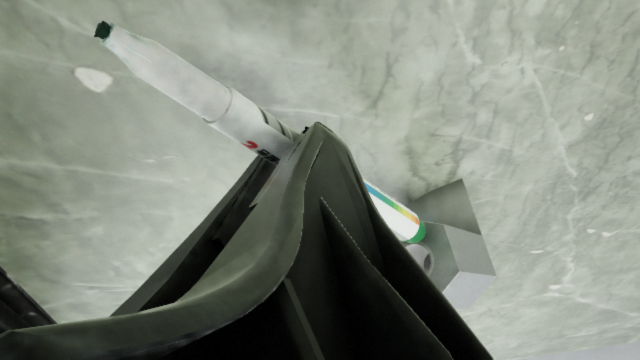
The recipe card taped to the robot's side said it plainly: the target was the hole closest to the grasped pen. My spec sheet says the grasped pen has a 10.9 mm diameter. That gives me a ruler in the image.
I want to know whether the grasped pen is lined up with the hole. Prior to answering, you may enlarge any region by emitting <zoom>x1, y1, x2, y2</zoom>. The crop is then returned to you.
<zoom>340, 140, 500, 300</zoom>
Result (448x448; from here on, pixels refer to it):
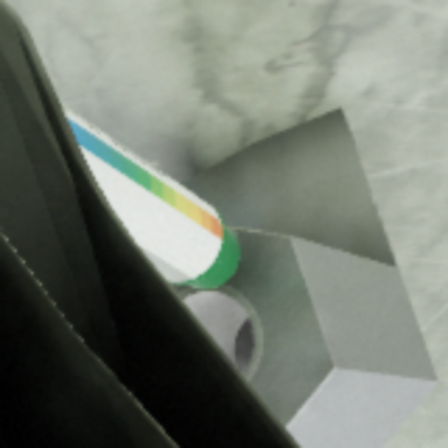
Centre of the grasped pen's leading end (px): (210, 257)
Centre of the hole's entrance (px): (208, 340)
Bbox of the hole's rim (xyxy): [163, 291, 254, 390]
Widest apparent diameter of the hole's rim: 100 px
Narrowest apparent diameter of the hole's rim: 91 px
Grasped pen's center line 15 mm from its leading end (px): (154, 221)
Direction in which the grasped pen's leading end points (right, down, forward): [0.58, 0.36, 0.73]
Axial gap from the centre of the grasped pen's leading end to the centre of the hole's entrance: 2.3 mm
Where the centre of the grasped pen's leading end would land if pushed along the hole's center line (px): (217, 259)

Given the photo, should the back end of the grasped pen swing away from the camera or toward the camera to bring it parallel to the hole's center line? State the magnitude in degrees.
4 degrees toward

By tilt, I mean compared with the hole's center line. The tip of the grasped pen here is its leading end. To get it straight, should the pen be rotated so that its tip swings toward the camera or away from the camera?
Away from the camera

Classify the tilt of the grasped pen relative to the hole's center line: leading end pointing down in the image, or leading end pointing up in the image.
Down

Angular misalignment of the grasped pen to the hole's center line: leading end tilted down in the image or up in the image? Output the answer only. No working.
Down

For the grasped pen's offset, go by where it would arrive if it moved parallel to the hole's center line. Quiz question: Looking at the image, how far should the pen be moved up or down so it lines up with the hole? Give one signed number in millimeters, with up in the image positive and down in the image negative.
-10.6 mm

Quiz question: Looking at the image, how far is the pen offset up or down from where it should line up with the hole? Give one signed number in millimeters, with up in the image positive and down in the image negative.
+10.6 mm
